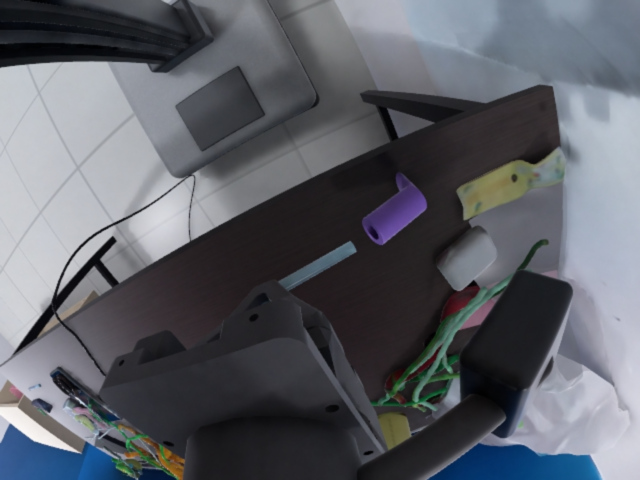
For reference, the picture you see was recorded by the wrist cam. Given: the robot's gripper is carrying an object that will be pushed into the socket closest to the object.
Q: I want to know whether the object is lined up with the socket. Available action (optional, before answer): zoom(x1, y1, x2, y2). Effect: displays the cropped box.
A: zoom(300, 170, 410, 280)
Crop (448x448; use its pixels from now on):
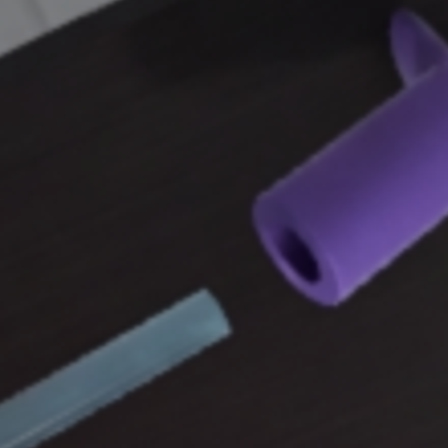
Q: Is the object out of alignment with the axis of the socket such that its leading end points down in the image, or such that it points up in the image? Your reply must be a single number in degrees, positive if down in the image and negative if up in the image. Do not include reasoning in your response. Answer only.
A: 7
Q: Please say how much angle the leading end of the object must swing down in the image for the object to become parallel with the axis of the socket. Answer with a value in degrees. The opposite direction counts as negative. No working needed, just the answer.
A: -7
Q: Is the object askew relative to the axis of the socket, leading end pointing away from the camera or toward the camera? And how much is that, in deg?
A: 0°
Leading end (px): (214, 311)
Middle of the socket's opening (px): (294, 252)
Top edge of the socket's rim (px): (271, 221)
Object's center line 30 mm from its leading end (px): (40, 411)
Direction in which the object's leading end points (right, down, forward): [0.86, -0.48, 0.19]
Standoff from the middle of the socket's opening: 15.7 mm
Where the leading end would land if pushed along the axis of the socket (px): (293, 252)
